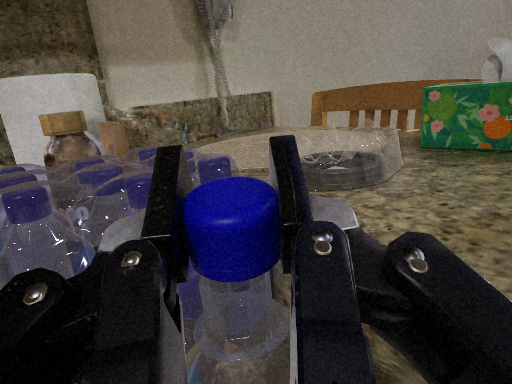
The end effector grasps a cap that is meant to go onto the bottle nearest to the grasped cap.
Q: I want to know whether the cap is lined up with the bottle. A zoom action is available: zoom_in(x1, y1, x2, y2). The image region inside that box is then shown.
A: zoom_in(130, 160, 330, 360)
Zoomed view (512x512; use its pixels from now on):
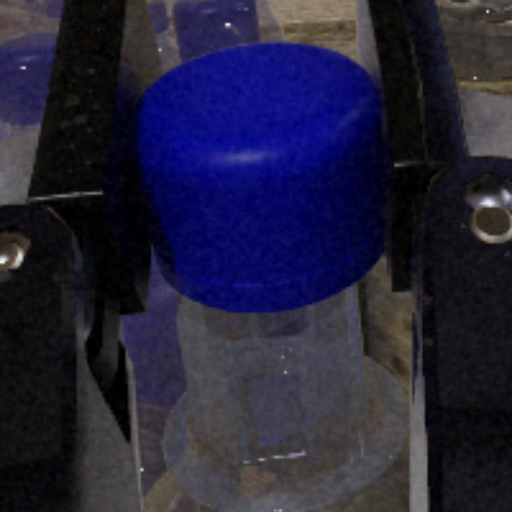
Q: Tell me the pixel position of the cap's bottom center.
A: [273, 231]
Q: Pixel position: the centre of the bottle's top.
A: [267, 291]
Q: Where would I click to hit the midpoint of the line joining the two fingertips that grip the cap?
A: [253, 14]
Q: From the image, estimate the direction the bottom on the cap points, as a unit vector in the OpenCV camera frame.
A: [0.09, 0.88, 0.46]
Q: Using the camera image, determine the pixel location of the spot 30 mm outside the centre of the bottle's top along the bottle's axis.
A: [237, 65]
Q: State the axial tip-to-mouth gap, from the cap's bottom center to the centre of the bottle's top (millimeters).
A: 8 mm
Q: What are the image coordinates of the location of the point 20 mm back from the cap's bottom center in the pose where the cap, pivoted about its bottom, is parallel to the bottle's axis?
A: [254, 78]
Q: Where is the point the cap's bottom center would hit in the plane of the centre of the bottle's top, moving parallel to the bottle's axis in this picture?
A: [281, 289]
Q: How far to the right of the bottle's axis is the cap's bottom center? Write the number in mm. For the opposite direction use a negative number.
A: 2
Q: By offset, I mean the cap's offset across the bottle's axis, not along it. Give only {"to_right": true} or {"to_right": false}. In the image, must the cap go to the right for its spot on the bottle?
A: {"to_right": false}
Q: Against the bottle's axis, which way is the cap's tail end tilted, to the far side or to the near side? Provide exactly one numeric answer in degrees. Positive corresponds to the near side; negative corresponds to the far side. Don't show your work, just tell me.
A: 10.1
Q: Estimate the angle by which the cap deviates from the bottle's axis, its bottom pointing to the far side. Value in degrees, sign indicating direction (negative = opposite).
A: 10.1
